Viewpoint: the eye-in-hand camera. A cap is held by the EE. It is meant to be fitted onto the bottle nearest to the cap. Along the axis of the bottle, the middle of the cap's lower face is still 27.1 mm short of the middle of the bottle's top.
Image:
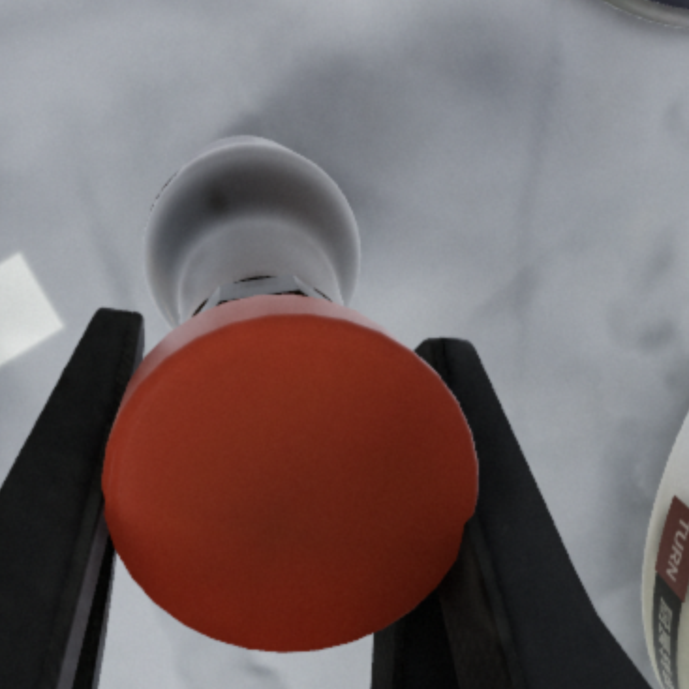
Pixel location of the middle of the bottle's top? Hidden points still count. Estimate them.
[272, 385]
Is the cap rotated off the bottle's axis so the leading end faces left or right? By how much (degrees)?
Left, 3°
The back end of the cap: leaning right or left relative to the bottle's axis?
Right
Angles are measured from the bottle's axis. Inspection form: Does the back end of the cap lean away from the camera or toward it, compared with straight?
The back end leans 3° toward the camera.
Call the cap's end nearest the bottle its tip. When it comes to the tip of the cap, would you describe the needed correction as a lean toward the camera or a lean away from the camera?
Toward
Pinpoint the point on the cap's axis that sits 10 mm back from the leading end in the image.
[291, 484]
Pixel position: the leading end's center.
[279, 447]
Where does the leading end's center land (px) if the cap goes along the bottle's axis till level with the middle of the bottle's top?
[266, 366]
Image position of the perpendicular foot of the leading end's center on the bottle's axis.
[288, 471]
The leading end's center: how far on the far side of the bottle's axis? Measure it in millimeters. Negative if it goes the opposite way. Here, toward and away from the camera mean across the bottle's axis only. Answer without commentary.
-2.6
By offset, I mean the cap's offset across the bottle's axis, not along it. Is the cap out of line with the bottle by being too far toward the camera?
Yes
